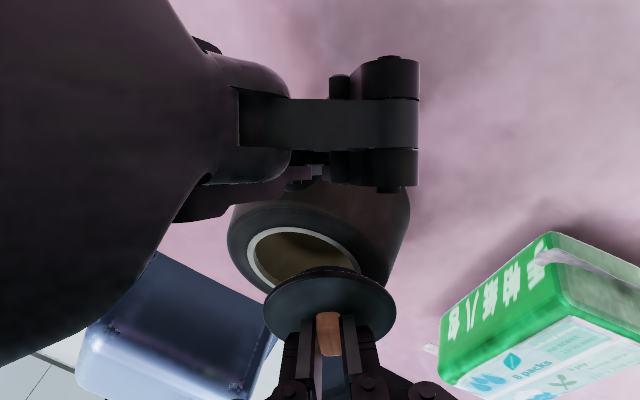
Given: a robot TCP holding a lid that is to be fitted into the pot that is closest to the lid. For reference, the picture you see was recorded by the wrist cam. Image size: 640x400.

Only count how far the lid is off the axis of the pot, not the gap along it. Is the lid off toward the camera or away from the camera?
toward the camera

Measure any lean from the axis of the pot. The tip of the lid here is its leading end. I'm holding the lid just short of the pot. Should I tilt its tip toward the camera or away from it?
Toward the camera.

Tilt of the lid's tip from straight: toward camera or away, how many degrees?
Away, 5°

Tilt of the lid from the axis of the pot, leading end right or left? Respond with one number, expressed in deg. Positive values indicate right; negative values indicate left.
-12

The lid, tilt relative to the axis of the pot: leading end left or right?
left

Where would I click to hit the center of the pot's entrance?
(303, 268)

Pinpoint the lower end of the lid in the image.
(329, 294)

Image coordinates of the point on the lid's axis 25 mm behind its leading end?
(329, 341)

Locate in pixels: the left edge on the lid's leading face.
(285, 288)

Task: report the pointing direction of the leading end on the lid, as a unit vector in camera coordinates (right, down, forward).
[0.02, -0.65, 0.76]

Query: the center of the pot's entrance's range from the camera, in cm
21.5 cm

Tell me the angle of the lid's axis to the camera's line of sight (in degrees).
53°

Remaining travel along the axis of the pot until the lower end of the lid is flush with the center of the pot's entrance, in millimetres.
13.8 mm

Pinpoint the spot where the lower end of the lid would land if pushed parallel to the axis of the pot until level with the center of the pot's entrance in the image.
(335, 271)

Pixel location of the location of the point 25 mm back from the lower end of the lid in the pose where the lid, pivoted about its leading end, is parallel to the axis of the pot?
(316, 342)

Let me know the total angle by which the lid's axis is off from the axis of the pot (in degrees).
13°
